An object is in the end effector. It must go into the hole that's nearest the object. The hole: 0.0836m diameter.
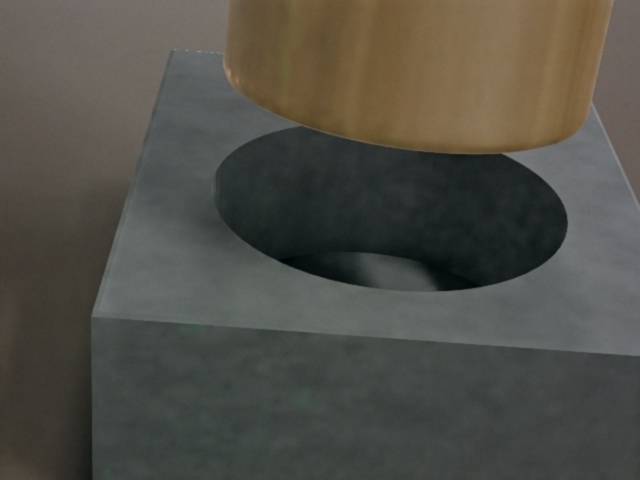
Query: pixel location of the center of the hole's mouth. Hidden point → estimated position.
(389, 196)
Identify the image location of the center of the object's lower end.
(402, 94)
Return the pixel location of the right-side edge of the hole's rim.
(567, 218)
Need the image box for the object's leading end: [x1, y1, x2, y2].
[224, 44, 581, 158]
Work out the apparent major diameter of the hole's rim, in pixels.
358 px
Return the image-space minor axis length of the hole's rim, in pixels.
163 px
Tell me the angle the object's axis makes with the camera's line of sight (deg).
74 degrees
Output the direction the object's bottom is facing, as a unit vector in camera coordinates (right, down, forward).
[-0.12, 0.91, 0.40]
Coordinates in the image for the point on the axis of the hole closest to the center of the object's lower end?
(402, 87)
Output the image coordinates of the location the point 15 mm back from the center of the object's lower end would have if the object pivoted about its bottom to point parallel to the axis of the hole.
(410, 30)
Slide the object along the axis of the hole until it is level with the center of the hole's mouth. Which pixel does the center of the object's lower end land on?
(388, 204)
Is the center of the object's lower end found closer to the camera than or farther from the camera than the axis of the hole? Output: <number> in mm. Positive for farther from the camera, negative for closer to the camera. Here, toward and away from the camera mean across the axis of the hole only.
-3.9
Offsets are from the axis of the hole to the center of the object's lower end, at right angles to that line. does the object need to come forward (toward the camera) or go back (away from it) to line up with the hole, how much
back, 3.9 mm
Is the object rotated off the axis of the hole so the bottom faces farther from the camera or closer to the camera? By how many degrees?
Closer, 6 degrees
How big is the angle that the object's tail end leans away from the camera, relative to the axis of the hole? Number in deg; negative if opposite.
6
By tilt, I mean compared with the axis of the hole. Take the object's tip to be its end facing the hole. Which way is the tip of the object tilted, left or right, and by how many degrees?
Left, 2 degrees
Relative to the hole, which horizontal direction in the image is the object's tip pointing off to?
Left
